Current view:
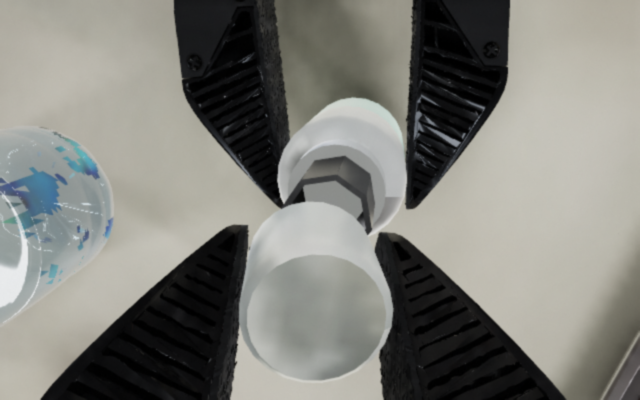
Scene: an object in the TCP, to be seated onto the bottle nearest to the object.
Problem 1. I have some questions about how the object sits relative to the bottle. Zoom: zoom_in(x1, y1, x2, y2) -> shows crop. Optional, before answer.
zoom_in(180, 120, 420, 360)
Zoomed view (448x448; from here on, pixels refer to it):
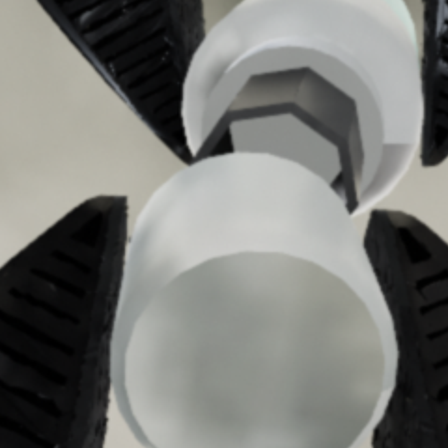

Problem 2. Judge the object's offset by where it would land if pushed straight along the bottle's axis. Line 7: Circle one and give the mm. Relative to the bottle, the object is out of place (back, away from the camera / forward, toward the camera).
Back, away from the camera, 6.3 mm

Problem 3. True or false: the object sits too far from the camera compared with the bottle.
True

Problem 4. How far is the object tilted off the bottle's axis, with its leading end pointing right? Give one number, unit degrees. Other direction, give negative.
-10
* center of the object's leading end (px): (244, 264)
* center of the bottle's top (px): (272, 184)
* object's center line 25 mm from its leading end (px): (254, 365)

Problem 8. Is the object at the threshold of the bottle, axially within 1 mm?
no
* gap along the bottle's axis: 12.5 mm
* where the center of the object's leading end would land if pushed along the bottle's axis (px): (258, 229)
